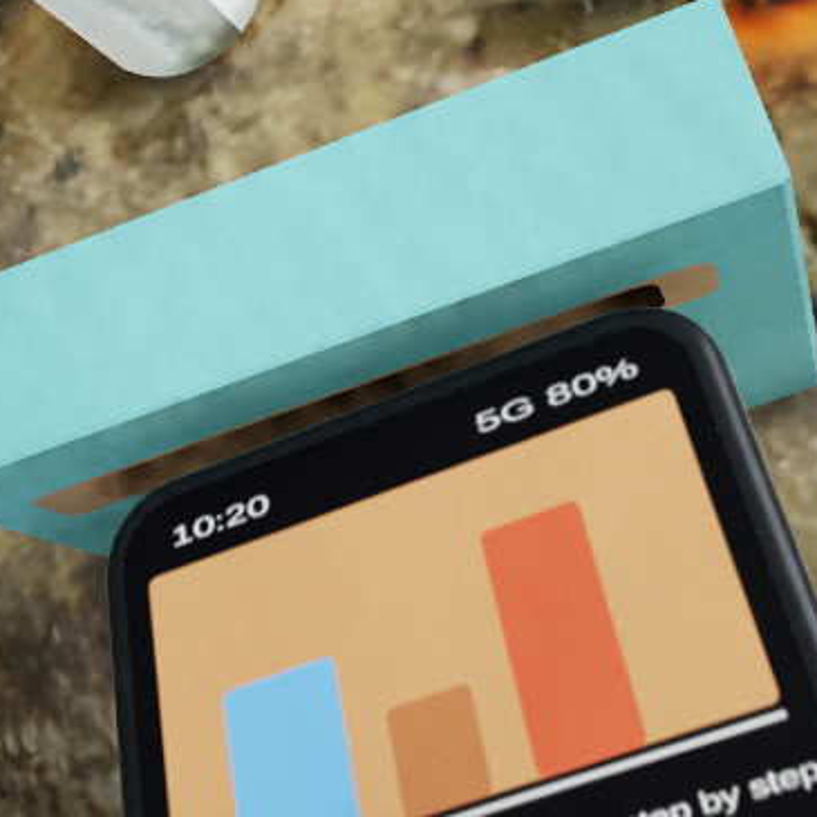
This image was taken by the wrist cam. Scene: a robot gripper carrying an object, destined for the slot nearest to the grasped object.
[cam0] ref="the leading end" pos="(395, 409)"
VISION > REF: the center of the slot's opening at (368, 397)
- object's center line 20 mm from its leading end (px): (426, 551)
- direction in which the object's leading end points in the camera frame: [-0.21, -0.80, 0.57]
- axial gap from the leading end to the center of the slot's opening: 5.1 mm
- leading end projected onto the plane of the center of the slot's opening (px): (386, 372)
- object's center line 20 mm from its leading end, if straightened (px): (434, 560)

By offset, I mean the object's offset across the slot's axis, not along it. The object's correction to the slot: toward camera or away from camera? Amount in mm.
Away from camera, 7.8 mm.

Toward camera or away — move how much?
7.8 mm away from the camera.

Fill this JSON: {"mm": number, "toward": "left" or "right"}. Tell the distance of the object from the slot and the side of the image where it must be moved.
{"mm": 3.1, "toward": "left"}

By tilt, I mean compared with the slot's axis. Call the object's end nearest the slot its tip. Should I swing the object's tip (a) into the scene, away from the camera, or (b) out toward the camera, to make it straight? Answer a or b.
b

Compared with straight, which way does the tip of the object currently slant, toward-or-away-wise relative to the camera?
Away from the camera

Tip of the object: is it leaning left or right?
Right.

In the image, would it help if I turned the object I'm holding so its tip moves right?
No
